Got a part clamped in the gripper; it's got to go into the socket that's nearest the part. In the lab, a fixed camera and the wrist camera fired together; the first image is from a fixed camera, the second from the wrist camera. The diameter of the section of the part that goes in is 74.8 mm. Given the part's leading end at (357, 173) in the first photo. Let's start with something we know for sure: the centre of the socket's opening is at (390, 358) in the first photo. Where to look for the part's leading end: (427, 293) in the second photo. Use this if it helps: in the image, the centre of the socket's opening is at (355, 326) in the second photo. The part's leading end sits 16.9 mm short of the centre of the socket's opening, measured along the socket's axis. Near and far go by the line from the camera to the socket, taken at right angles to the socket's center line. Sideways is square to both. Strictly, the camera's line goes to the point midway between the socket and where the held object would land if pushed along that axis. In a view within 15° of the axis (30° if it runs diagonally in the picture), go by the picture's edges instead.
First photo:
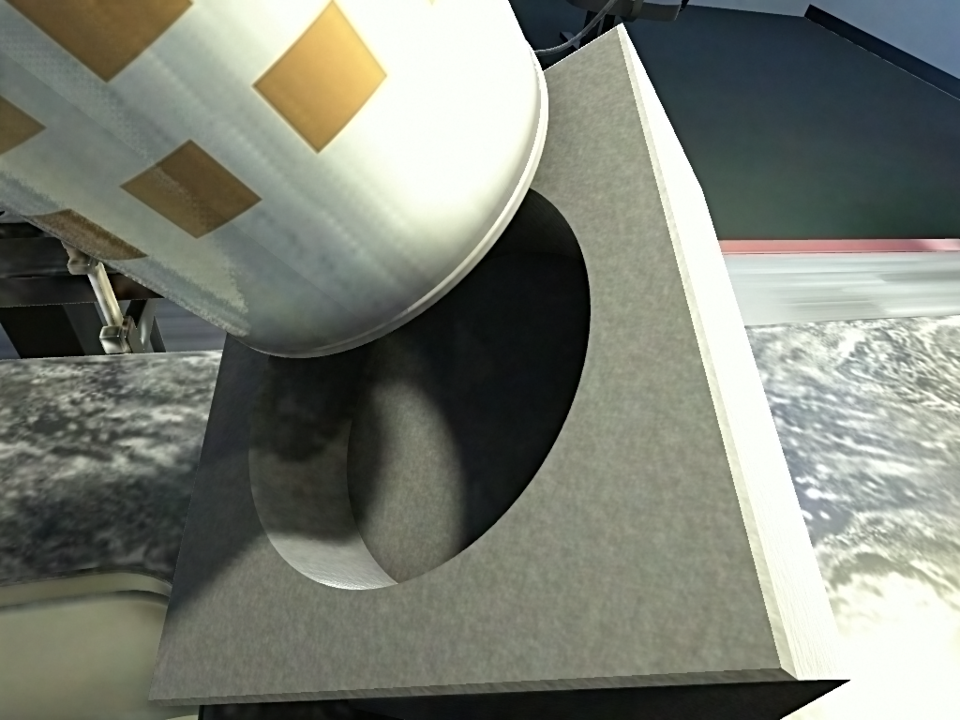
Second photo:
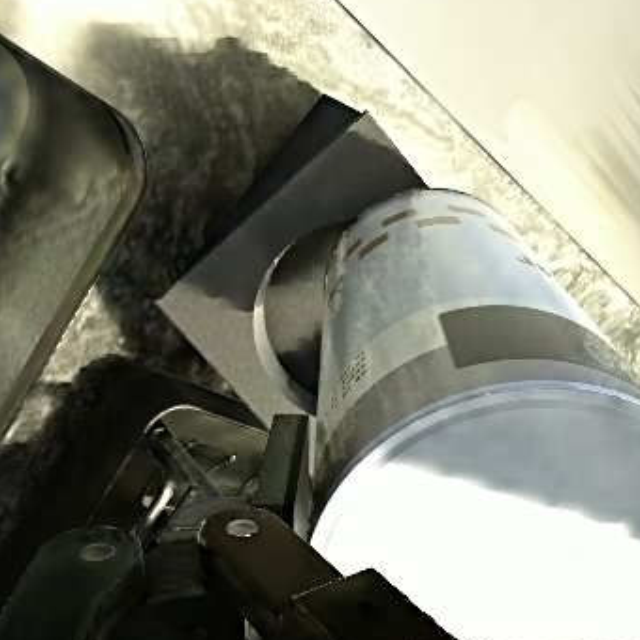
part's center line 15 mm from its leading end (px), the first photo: (303, 114)
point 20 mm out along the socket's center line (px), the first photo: (306, 309)
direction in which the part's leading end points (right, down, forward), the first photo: [0.43, 0.39, 0.81]
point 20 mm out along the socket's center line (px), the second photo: (353, 336)
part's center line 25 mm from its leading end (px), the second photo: (434, 314)
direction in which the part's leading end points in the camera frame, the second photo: [0.01, -0.41, 0.91]
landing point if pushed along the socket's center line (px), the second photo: (425, 286)
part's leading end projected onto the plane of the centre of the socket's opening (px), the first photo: (416, 224)
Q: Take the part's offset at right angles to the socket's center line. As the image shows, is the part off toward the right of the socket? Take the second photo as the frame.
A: Yes
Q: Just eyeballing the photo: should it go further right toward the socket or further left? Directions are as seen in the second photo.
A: It should go further left.
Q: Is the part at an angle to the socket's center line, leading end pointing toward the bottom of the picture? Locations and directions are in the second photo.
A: no
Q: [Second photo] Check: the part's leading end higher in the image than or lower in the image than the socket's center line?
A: higher
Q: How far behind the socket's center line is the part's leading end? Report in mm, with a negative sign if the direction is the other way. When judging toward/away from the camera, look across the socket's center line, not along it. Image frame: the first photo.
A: 18.9
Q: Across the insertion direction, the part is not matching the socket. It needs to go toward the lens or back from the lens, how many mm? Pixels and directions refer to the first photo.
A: Toward the lens, 18.9 mm.
